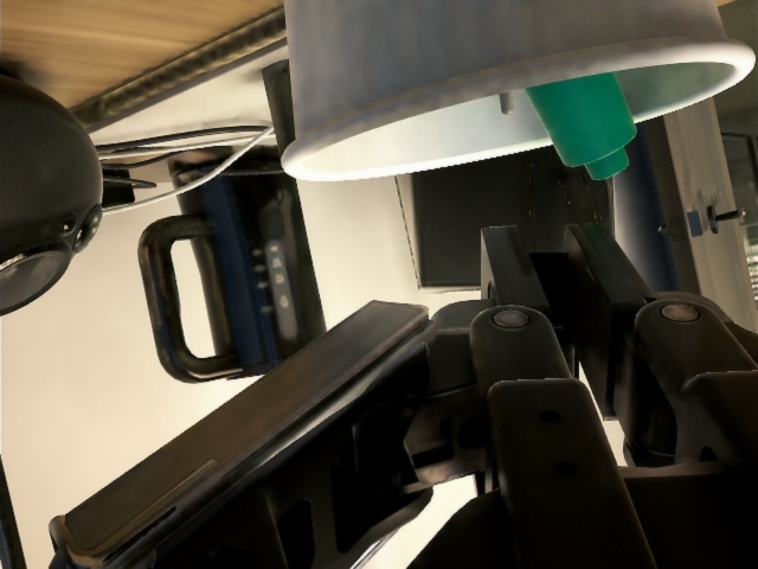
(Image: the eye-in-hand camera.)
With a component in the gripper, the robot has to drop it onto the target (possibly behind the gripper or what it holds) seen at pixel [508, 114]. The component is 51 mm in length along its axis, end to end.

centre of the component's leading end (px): x=539, y=253
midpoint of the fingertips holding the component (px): x=539, y=269
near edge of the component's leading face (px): x=540, y=253
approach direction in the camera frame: [-0.21, -0.98, -0.02]
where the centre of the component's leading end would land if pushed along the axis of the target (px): x=509, y=112
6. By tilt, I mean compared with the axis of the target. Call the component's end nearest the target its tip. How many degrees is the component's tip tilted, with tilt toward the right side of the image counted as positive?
10.0°
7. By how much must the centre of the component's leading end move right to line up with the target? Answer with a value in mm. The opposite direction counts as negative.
-0.3
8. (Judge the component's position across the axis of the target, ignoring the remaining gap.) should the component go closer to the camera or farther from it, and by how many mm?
farther from the camera, 2.7 mm
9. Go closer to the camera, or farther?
Farther.
